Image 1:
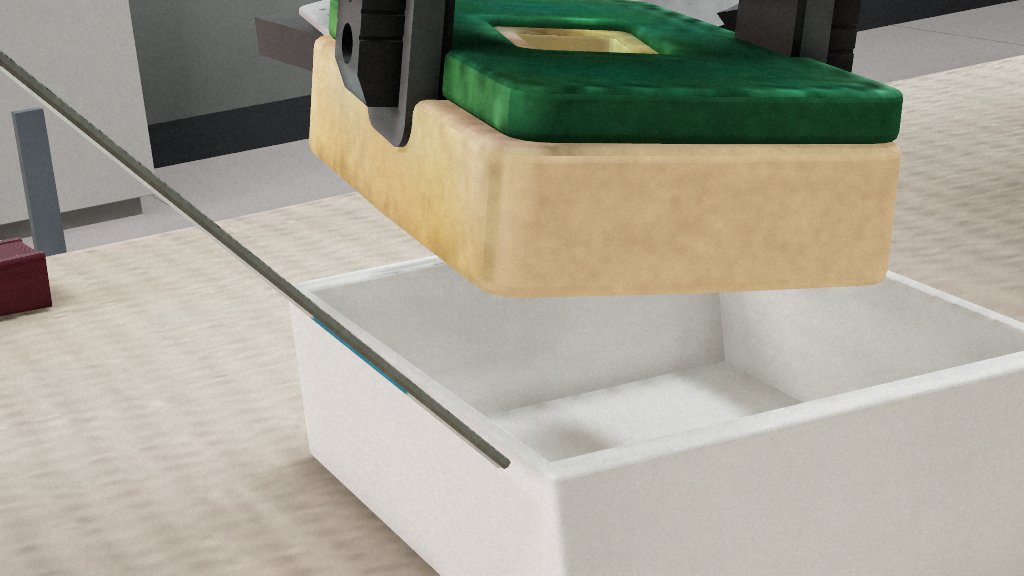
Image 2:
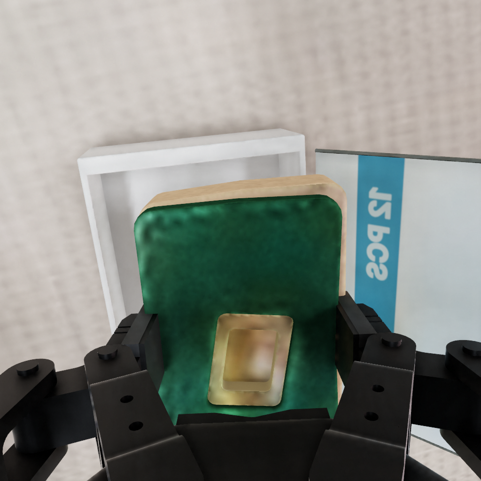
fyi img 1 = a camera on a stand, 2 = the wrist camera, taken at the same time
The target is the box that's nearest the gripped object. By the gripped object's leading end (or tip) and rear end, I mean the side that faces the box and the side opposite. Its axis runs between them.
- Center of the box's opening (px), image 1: (641, 311)
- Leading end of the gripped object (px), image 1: (574, 212)
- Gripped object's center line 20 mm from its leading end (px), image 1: (583, 95)
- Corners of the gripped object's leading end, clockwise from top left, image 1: (289, 145), (636, 148), (925, 293), (487, 301)
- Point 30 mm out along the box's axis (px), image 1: (625, 142)
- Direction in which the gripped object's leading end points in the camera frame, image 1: [-0.07, 0.97, 0.24]
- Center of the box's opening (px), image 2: (212, 301)
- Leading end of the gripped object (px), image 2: (245, 318)
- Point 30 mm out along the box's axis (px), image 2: (222, 337)
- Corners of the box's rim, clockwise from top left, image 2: (87, 174), (302, 153), (306, 396), (135, 428)
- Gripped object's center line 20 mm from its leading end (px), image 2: (246, 344)
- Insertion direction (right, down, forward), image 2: [-0.18, -0.32, 0.93]
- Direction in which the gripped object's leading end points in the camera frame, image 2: [-0.01, -0.29, 0.96]
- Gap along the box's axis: 19.8 mm
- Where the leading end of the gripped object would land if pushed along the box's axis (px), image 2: (236, 296)
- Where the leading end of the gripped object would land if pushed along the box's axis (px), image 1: (586, 323)
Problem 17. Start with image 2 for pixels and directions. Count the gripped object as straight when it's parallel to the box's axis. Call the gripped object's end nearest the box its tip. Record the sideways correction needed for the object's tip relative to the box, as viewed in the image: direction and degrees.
Left, 9°
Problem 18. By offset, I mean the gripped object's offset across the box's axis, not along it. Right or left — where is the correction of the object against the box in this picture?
Left
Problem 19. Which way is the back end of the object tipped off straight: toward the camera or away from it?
The back end is tipped toward the camera.
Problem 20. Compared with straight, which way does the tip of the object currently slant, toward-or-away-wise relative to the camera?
Away from the camera
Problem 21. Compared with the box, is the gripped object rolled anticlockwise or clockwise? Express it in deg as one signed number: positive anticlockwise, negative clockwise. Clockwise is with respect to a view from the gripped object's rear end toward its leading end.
-1
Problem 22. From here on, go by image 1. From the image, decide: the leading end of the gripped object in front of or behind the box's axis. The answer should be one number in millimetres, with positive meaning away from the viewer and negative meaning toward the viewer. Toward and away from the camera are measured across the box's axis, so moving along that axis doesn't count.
-4.4
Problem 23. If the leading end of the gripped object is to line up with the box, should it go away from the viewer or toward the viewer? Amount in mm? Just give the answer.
4.4 mm away
